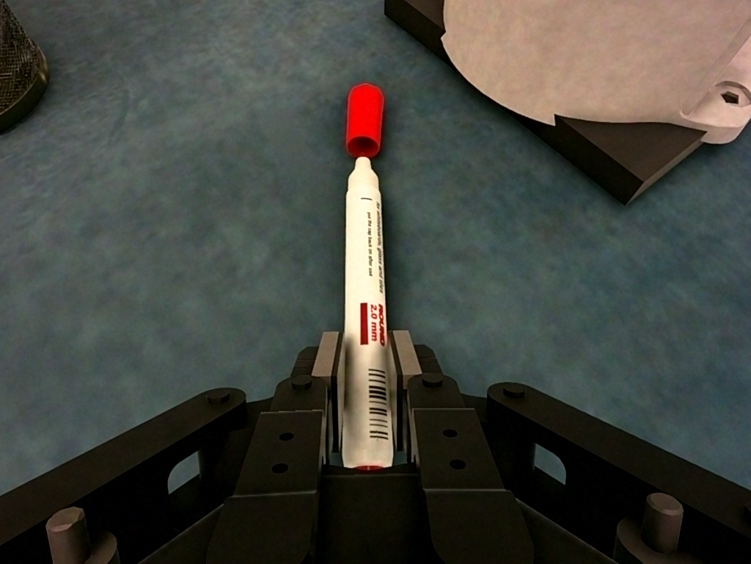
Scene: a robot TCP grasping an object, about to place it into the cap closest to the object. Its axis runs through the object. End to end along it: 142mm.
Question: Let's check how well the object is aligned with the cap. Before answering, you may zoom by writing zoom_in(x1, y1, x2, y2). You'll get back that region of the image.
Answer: zoom_in(300, 130, 410, 240)
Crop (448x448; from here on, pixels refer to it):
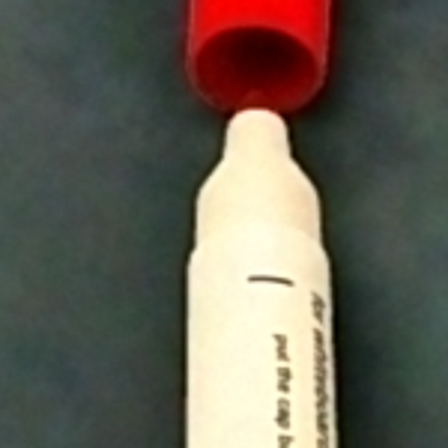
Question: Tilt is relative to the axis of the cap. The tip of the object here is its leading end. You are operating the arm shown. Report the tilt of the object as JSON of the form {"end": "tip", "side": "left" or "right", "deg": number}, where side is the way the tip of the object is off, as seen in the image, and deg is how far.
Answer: {"end": "tip", "side": "left", "deg": 3}
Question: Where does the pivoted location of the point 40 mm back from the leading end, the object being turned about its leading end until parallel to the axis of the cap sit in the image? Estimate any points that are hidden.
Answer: [236, 394]
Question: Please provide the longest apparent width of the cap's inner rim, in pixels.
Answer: 119 px
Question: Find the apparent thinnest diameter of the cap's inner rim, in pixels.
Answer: 84 px
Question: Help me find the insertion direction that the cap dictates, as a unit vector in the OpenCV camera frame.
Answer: [0.04, -0.89, 0.46]
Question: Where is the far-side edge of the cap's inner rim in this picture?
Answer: [253, 111]
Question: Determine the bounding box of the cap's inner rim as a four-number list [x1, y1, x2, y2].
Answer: [196, 27, 315, 112]
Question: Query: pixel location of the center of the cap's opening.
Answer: [256, 70]
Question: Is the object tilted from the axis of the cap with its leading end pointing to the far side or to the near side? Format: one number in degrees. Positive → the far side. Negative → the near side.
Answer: 5
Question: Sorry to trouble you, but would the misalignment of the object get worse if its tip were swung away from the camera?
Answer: Yes
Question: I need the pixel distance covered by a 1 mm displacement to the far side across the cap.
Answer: 6.3
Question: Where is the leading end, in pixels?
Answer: [256, 93]
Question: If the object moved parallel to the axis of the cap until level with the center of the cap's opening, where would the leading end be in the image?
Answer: [257, 69]
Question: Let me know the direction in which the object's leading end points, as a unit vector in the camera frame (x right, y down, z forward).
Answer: [-0.03, -0.84, 0.54]
